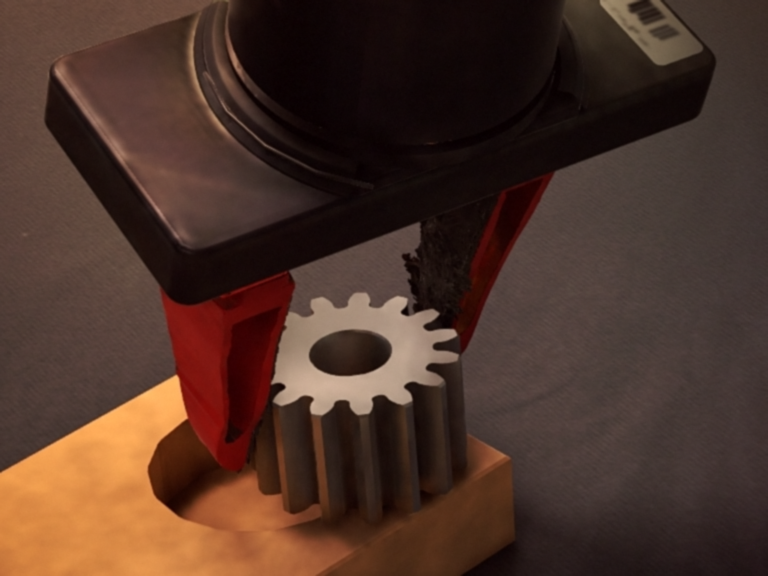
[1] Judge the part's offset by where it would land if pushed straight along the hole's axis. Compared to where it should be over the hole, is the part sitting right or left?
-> right
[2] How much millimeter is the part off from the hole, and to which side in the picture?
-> 19.5 mm to the right
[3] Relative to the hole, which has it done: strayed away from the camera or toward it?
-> toward
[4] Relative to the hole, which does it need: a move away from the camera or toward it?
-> away
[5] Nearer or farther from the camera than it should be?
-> nearer
